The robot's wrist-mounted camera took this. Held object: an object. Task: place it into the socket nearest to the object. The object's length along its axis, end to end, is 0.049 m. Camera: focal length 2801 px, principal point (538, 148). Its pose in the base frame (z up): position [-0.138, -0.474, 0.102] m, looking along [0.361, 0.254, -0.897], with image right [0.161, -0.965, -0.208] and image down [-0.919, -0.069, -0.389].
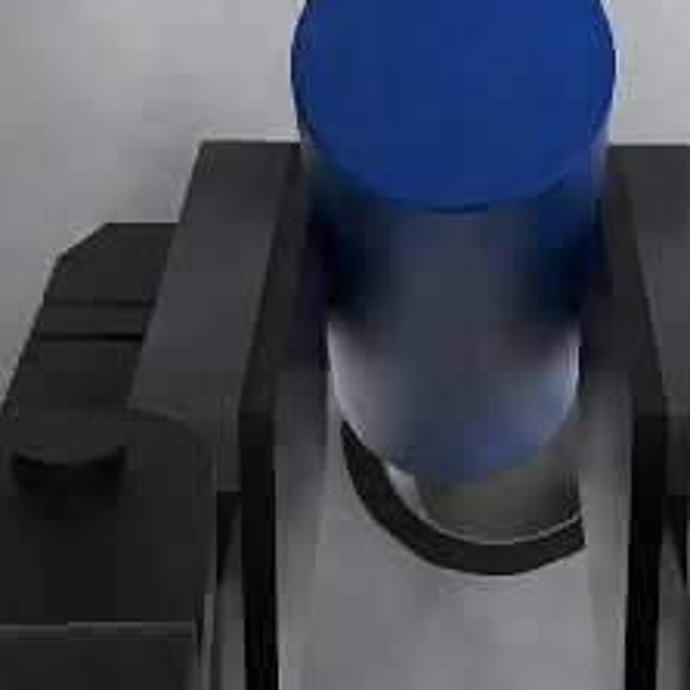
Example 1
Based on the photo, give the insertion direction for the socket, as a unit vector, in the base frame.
[0.00, 0.00, -1.00]

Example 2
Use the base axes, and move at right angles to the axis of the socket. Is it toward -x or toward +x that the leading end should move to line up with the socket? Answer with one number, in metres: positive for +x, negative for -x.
-0.002

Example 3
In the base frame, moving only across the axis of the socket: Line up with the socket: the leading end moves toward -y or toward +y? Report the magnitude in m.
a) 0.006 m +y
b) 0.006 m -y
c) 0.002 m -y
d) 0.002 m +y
c

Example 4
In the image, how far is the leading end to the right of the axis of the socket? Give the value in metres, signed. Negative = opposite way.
-0.002

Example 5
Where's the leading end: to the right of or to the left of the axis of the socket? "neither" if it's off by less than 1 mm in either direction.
left

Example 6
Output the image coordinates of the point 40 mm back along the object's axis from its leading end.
(453, 130)

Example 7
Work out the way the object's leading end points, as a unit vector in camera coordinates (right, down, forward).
[-0.03, 0.38, 0.93]

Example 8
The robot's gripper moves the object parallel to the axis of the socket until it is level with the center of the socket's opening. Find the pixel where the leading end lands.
(474, 392)

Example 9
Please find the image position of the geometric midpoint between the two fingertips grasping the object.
(453, 351)

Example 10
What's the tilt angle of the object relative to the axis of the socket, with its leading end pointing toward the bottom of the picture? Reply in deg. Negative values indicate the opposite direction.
-1.3

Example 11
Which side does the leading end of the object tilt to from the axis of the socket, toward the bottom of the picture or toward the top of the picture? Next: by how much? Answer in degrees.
up, 1.3°

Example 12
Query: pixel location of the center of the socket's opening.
(505, 417)

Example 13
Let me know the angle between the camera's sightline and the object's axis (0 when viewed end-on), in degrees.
17.7°

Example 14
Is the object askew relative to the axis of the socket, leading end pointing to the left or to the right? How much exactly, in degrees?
left, 13.5°

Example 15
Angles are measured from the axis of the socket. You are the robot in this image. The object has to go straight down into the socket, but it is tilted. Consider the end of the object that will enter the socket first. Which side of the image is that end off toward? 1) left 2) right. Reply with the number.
1

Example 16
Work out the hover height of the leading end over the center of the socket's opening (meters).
0.006 m

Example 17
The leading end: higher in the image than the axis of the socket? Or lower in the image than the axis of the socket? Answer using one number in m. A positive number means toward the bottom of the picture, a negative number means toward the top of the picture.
-0.002

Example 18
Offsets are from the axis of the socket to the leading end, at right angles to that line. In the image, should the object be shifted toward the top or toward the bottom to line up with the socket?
Toward the bottom

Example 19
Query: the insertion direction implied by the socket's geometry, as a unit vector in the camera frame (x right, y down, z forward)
[0.21, 0.39, 0.90]
